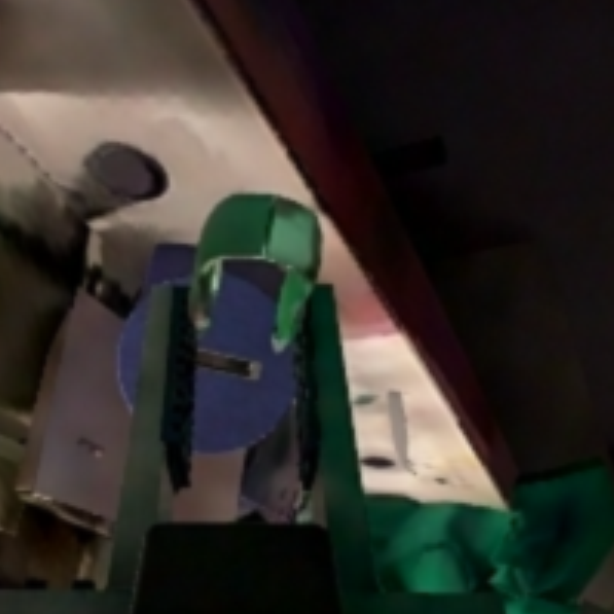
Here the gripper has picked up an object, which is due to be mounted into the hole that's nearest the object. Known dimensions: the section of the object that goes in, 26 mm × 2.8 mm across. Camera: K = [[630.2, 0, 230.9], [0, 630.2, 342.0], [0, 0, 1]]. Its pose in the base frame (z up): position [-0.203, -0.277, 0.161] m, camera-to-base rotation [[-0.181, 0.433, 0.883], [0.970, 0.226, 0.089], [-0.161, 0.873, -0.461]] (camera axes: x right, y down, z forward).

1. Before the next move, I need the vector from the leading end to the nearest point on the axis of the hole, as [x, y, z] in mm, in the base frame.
[0.9, -5.6, 2.9]
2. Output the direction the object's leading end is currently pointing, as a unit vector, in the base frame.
[0.94, 0.10, -0.33]
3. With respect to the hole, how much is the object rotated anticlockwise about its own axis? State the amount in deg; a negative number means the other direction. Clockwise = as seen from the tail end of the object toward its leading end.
+3
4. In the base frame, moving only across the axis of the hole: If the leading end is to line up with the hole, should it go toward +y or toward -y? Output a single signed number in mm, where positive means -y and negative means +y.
+6
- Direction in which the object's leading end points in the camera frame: [-0.02, 0.14, 0.99]
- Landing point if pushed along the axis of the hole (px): (228, 356)
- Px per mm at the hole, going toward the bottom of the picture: 2.9
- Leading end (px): (237, 346)
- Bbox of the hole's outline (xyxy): [168, 344, 252, 377]
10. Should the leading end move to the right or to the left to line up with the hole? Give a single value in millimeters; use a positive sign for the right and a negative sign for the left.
-6
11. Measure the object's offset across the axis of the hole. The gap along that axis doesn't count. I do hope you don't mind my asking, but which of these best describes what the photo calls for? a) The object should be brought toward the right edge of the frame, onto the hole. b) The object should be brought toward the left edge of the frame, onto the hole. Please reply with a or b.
b
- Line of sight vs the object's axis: 8 degrees
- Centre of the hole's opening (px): (210, 360)
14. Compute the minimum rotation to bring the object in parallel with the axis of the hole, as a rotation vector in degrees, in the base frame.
[-2, -2, -5]
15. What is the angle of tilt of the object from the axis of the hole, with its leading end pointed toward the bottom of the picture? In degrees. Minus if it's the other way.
-1
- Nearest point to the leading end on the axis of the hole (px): (217, 351)
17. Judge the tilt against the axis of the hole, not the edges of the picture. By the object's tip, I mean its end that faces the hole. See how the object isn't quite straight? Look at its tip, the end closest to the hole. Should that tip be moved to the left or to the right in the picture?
Left
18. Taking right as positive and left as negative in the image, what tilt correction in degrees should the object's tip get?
-6°
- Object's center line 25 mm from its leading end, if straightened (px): (249, 332)
